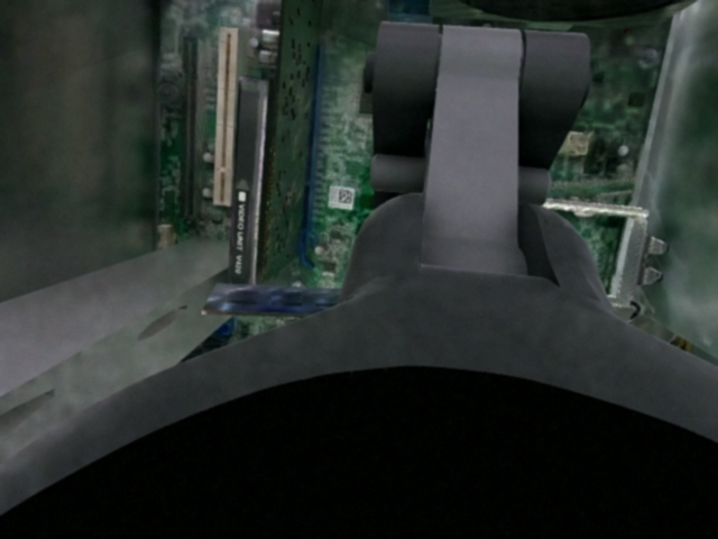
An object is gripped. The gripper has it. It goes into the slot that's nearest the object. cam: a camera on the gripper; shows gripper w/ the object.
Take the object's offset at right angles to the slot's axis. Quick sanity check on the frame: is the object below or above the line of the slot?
Above

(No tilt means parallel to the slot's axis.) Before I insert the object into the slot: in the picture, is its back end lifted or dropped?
Lifted

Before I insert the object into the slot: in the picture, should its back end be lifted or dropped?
Dropped

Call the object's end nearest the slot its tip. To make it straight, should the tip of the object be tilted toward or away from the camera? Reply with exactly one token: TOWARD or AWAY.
AWAY

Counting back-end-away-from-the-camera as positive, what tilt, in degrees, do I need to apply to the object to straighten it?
-13 degrees
